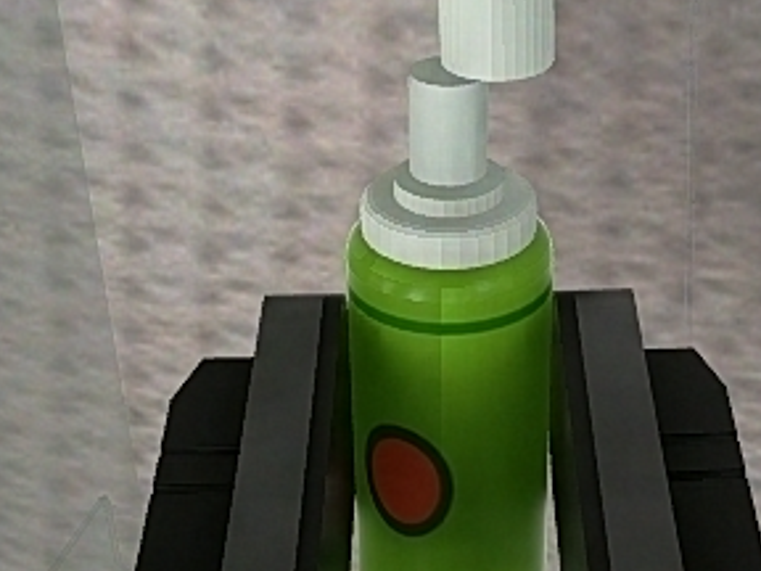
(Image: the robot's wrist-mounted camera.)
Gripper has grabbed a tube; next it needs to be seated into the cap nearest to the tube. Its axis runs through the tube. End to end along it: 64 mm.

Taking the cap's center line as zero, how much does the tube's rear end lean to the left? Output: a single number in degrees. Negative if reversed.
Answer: 2

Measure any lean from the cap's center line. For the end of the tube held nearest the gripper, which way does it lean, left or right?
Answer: left

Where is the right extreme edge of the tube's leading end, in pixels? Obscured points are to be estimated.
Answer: (488, 70)

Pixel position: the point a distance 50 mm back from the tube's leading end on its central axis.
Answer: (452, 560)

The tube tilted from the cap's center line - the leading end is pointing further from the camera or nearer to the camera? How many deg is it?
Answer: Nearer, 1°

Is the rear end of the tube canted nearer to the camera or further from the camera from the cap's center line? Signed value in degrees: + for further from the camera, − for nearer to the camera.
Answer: 1

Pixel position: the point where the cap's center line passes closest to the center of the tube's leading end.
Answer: (497, 61)

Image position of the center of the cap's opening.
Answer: (497, 59)

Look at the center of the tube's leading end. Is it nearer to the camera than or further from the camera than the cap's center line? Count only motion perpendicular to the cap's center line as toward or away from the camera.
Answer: Nearer

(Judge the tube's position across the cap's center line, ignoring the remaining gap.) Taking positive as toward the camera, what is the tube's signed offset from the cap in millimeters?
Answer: +1.7 mm

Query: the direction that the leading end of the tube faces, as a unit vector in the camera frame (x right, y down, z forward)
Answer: [0.02, -0.89, -0.46]

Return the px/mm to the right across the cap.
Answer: 12.3

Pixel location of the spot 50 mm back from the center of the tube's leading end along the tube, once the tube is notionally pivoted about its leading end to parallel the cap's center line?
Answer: (467, 562)

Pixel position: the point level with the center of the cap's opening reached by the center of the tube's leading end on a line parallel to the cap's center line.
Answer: (448, 68)

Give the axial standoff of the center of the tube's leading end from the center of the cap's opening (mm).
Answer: 0.2 mm

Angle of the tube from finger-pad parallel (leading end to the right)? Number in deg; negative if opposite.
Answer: 1

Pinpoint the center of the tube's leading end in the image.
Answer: (448, 70)
